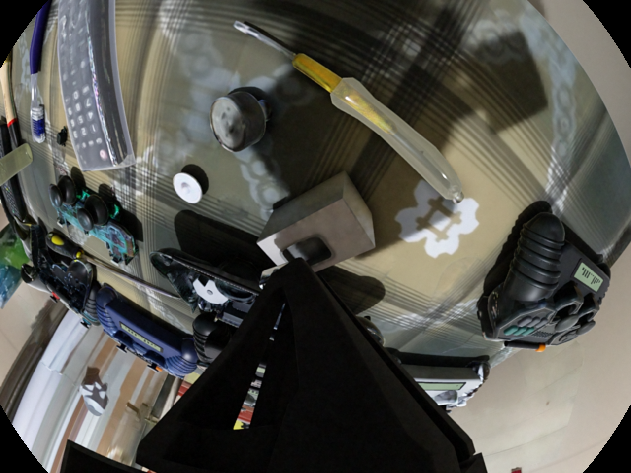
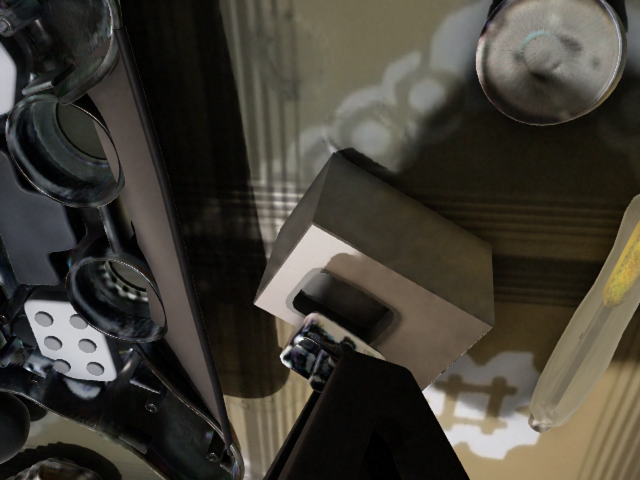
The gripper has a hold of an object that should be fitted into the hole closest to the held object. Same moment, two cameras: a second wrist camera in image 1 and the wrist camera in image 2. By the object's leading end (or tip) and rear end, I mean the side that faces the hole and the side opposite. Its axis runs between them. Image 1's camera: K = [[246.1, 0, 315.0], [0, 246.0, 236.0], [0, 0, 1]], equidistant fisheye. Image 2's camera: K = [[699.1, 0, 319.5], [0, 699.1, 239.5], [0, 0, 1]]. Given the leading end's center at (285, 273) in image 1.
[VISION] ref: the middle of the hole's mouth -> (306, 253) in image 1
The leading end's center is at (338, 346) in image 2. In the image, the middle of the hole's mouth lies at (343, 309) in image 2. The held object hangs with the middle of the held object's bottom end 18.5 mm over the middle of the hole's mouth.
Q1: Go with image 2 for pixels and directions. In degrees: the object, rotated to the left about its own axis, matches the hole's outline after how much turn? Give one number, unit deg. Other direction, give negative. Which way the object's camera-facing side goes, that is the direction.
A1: +0.4
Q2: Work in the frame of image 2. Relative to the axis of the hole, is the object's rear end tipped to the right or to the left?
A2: left
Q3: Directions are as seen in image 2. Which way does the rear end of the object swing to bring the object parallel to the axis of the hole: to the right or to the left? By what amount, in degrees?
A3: right, 6.5 degrees
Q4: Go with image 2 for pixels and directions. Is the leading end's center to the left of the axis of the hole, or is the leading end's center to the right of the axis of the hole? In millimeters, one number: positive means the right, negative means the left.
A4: +0.6
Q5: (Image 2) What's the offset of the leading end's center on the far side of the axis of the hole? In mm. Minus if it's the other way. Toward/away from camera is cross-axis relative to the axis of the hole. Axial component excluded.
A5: -6.8
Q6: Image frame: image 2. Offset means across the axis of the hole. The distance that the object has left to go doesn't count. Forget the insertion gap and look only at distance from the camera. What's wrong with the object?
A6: Too close to the camera.
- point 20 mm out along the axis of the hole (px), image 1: (298, 284)
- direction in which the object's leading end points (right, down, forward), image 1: [0.19, -0.65, 0.74]
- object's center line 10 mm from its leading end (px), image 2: (325, 382)
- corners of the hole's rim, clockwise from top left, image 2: (318, 266), (401, 312), (367, 348), (287, 306)
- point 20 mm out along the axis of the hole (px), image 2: (330, 373)
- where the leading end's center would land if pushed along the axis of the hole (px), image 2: (351, 287)
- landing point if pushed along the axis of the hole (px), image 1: (294, 245)
